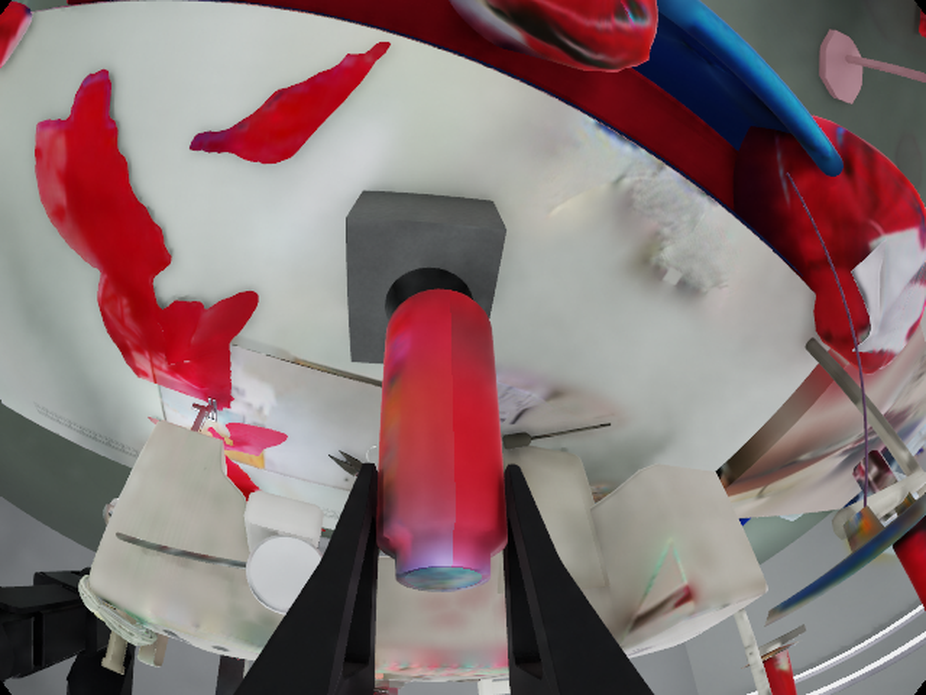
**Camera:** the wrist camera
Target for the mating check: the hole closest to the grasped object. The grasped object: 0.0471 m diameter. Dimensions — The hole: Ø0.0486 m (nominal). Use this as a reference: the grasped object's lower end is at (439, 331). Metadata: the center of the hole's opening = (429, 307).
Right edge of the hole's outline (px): (473, 307)
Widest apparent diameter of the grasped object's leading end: 100 px
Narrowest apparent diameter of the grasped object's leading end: 81 px
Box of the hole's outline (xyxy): [384, 267, 473, 343]
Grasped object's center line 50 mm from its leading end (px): (439, 414)
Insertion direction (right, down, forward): [-0.06, -0.61, 0.79]
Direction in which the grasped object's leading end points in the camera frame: [-0.05, -0.62, 0.78]
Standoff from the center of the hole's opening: 38.1 mm
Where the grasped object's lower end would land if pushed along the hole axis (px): (438, 290)
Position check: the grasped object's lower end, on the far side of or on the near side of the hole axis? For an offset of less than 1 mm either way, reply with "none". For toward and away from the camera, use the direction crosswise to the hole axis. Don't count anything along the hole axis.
Near side
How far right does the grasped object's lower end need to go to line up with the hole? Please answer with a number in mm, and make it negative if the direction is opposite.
-4.9
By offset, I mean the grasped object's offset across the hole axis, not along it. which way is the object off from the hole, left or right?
right
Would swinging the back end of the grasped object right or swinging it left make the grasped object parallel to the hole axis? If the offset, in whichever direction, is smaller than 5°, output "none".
none
